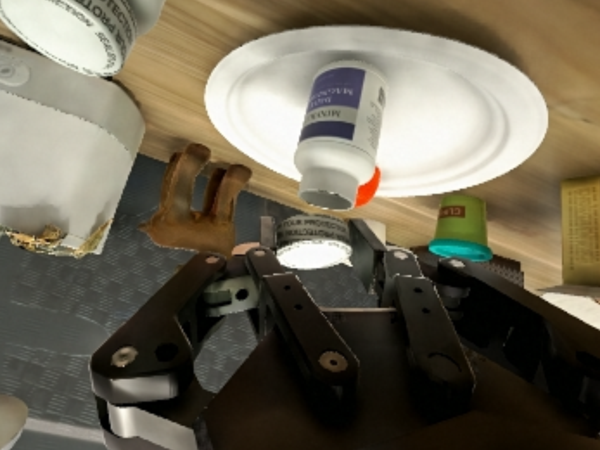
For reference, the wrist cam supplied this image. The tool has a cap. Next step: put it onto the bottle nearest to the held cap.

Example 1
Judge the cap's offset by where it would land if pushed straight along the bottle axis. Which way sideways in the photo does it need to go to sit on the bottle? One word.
right

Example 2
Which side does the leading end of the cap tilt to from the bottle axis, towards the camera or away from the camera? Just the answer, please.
Away

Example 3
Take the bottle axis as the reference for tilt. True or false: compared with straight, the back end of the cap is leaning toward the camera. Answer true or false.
true

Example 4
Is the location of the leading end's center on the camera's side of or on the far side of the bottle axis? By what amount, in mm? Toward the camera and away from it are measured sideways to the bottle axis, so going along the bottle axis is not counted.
Can't tell exactly from this view: probably between 11.0 mm to the camera's side and 3.0 mm to the far side. A closer look or another angle would help.

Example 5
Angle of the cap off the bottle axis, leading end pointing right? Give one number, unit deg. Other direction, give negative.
-17

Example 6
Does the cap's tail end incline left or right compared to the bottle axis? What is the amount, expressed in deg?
17 degrees right

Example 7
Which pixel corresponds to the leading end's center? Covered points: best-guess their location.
(309, 229)

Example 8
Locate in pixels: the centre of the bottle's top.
(325, 200)

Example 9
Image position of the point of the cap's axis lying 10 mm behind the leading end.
(311, 246)

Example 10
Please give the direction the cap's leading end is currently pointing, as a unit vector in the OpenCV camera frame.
[-0.01, -0.83, 0.56]

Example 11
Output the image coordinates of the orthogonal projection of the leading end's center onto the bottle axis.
(318, 232)

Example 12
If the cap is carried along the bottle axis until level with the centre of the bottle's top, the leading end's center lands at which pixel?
(316, 197)

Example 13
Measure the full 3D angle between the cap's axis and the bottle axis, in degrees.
22
